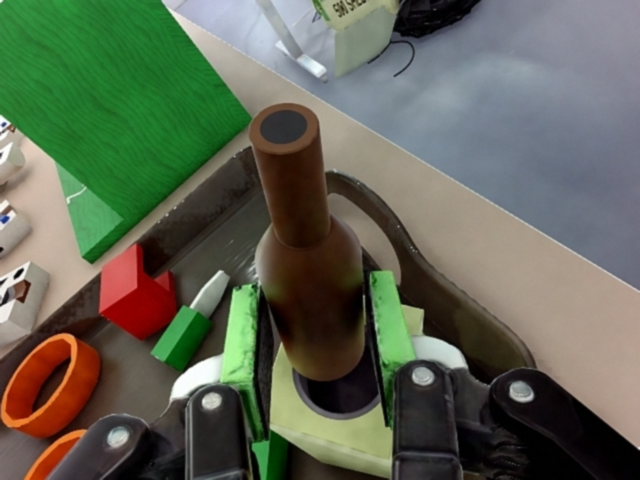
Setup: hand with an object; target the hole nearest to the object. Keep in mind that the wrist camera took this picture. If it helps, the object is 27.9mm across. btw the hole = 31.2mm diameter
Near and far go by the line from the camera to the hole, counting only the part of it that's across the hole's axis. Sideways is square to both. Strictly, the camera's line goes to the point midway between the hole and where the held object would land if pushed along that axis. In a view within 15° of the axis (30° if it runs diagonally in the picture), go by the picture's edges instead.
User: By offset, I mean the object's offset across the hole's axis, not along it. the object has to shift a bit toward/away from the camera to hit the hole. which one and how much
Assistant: toward, 9.0 mm
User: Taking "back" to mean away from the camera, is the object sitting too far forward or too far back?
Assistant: too far back
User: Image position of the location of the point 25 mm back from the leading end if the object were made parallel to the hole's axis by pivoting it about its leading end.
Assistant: [313, 319]
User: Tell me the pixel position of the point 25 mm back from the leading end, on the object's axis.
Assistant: [318, 311]
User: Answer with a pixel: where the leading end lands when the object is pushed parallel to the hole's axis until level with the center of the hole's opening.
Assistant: [327, 347]
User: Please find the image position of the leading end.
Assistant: [324, 342]
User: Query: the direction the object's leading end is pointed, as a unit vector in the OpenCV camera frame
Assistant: [0.08, 0.55, 0.83]
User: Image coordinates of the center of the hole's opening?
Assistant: [341, 367]
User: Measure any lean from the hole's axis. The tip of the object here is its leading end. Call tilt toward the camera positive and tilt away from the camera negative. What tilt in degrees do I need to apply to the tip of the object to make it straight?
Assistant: -4°
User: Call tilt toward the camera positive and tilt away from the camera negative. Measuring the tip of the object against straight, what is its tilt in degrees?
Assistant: +4°
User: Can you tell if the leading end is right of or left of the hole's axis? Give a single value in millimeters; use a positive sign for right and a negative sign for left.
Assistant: -1.7
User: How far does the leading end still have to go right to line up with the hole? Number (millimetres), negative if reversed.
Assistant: 1.7
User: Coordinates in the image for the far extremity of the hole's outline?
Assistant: [324, 329]
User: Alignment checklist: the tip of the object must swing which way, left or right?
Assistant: right
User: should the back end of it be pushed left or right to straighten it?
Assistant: left
